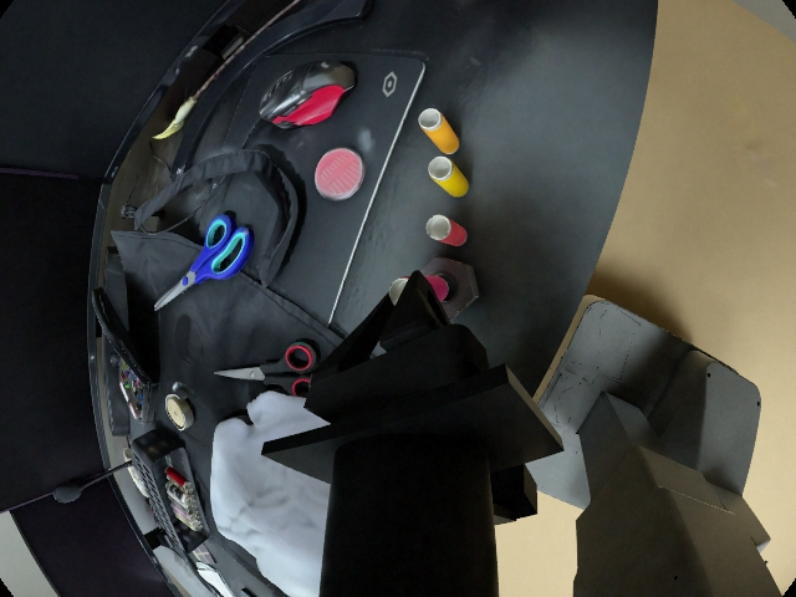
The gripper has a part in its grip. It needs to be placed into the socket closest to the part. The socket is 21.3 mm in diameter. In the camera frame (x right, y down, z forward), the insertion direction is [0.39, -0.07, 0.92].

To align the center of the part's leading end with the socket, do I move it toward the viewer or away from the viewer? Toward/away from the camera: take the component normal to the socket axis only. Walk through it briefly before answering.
Leading end at [436, 289], socket at [441, 287]
Gap along the axis ≈ 20.0 mm
Pushed straight in, it lands at [444, 287]
Its miss has a component of 2.5 px toward the viewer
Scale that way ≈ 1.29 px/mm
Offset = 2.5 / 1.29 = 1.9 mm
Final answer: Away
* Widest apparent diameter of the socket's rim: 29 px
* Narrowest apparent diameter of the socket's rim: 27 px
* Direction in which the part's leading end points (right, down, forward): [0.42, -0.07, 0.90]
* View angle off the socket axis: 16°
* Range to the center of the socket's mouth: 25.0 cm
